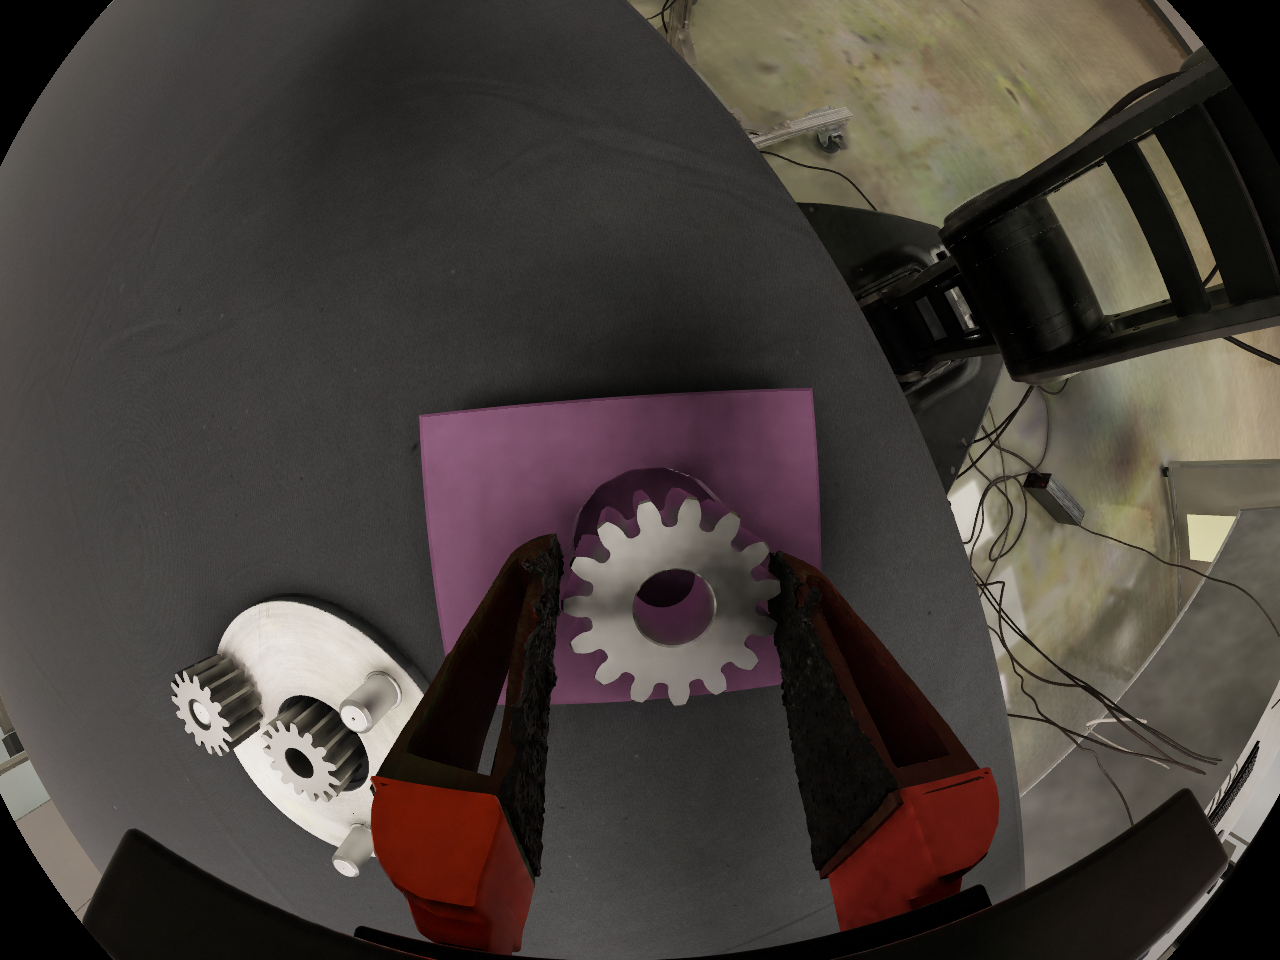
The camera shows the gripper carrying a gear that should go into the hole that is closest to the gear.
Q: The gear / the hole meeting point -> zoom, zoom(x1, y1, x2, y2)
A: zoom(440, 400, 790, 750)
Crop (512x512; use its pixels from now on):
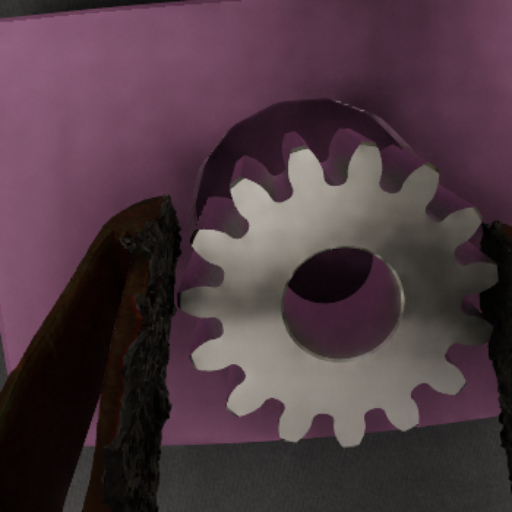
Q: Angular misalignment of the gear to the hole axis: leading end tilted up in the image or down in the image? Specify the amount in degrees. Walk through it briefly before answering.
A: Leading end at [325, 257]
20 mm back along its center line: [339, 294]
If it were straight, that would be at [337, 291]
The difference has a component of 2.9 px down in the image
At about 7.11 px/mm, that's 2.9 / 7.11 = 0.4 mm
Its rear end leans asin(0.4 / 20) = 1° that way, so its leading end points up in the image
=> Up, 1°
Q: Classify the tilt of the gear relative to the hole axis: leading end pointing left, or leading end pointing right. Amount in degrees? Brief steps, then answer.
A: Leading end at [325, 257]
20 mm back along its center line: [339, 294]
If it were straight, that would be at [337, 291]
The difference has a component of 2.3 px right
At about 7.43 px/mm, that's 2.3 / 7.43 = 0.3 mm
Its rear end leans asin(0.3 / 20) = 1° that way, so its leading end points left
=> Left, 1°
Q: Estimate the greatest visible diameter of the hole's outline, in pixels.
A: 246 px
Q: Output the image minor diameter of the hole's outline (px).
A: 240 px
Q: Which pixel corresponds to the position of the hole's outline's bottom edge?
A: [311, 340]
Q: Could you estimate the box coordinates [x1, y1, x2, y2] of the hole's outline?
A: [187, 99, 433, 340]
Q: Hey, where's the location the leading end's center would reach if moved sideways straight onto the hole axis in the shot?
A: [319, 245]
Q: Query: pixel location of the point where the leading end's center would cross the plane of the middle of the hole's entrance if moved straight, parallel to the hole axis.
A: [317, 234]
